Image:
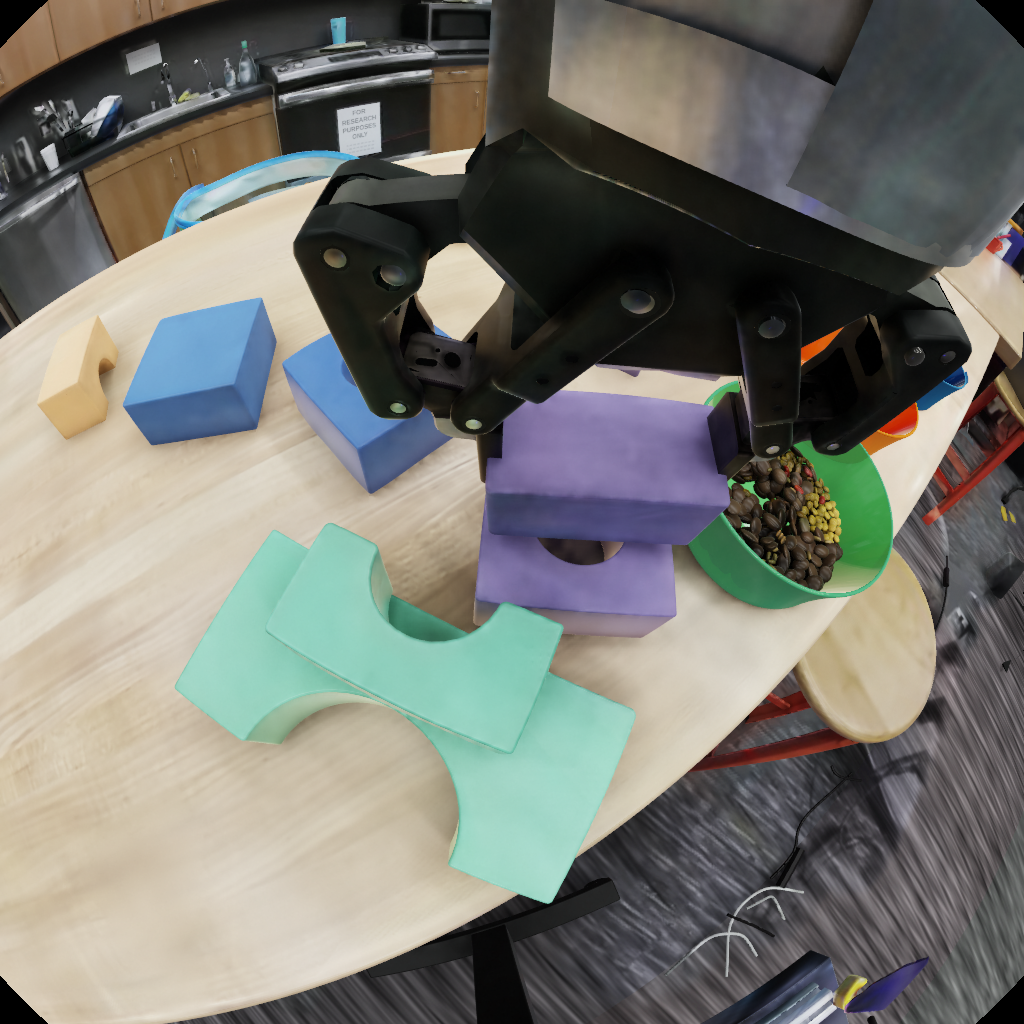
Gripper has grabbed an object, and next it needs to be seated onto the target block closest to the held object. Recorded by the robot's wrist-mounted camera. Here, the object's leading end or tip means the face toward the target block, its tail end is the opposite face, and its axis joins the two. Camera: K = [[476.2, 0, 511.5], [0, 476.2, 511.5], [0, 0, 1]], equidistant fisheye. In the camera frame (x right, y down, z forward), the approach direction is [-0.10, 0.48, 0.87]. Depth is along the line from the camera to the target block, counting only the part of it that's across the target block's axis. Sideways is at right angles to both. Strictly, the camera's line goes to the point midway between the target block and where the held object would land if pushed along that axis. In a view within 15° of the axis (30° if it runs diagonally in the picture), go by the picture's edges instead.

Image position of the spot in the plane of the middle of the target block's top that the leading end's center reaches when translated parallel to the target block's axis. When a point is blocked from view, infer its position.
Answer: (586, 506)
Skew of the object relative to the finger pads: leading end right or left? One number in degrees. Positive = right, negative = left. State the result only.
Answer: 0
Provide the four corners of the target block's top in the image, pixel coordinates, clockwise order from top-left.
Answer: (492, 429), (662, 451), (678, 618), (473, 602)
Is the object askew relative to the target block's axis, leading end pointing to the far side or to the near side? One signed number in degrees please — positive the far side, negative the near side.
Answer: 6
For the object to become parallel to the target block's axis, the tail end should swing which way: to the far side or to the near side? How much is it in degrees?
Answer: 6° to the far side
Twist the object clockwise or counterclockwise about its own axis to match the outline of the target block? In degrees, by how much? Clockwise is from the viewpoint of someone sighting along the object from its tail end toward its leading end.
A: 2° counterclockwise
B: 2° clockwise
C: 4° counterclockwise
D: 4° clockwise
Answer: B
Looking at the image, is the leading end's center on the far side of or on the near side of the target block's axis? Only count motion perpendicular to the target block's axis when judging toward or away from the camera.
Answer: Far side
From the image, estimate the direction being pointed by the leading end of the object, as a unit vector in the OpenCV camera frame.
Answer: [-0.04, 0.39, 0.92]
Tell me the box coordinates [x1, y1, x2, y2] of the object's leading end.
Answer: [487, 443, 690, 546]
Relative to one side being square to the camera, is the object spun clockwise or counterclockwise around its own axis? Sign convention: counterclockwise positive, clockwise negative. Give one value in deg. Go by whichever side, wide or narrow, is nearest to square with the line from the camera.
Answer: 23
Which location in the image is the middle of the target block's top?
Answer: (581, 518)
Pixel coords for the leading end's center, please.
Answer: (592, 493)
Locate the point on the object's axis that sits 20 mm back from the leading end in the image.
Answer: (603, 468)
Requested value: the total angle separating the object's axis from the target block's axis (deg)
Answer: 6
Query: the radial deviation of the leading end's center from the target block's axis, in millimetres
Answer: 6.0
